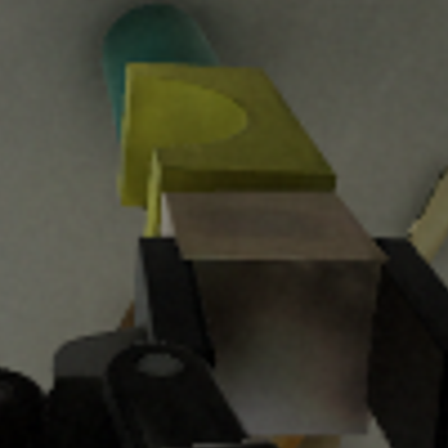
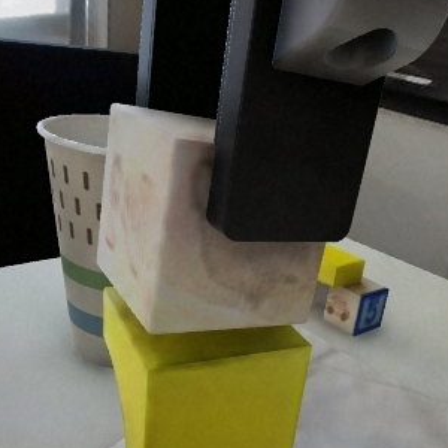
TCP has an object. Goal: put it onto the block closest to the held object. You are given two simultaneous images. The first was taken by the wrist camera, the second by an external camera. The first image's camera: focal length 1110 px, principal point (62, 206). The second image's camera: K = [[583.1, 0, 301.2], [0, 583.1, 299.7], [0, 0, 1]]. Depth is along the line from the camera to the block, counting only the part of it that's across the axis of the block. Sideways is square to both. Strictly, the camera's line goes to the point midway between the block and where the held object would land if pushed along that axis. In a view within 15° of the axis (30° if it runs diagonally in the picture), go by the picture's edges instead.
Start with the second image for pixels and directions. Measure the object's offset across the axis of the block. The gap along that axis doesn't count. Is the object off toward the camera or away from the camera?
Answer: toward the camera
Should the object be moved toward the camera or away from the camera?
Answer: away from the camera
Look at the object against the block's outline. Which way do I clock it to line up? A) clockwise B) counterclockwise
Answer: A
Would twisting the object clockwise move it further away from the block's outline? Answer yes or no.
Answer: No
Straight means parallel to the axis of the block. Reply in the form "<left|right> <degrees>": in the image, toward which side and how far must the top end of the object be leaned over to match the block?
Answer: left 3.6
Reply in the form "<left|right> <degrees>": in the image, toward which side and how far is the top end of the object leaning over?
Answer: right 3.6
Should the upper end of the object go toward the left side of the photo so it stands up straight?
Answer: Yes
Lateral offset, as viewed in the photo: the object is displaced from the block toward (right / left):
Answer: Left
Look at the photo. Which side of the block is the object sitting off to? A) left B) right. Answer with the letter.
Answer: A
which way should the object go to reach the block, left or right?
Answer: right
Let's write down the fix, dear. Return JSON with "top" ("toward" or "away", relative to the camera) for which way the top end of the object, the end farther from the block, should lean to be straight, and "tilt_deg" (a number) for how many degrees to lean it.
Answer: {"top": "toward", "tilt_deg": 2.8}
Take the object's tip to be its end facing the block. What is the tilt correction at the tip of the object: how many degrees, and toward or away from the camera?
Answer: 2.8° away from the camera
